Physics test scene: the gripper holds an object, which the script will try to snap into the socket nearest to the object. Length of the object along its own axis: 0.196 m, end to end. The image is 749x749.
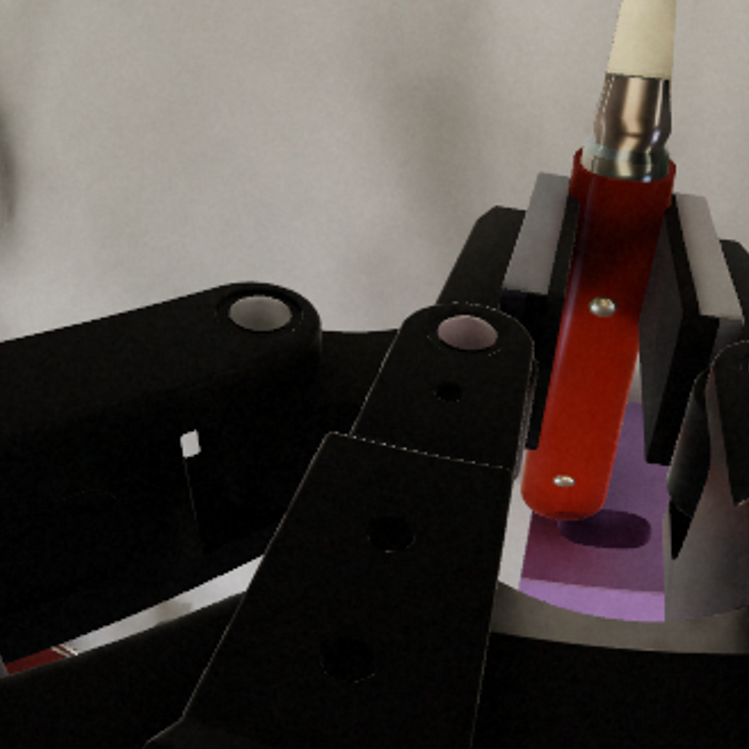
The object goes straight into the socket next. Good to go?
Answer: No. Swing the object's tail end 11 degrees away from the camera, pivoting on its leading end. Shift the object 10 mm right and 2 mm toward the camera. Then push it straight in.
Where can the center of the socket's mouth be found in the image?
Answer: (605, 528)
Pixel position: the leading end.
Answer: (559, 511)
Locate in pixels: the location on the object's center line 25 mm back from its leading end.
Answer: (570, 447)
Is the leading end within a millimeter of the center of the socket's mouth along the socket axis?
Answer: Yes
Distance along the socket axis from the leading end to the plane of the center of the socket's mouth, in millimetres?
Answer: 1 mm
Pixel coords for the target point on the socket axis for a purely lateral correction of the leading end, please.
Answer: (605, 526)
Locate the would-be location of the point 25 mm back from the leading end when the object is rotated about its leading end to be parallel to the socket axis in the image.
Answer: (573, 430)
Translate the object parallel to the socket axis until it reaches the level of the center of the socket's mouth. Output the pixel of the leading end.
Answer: (559, 513)
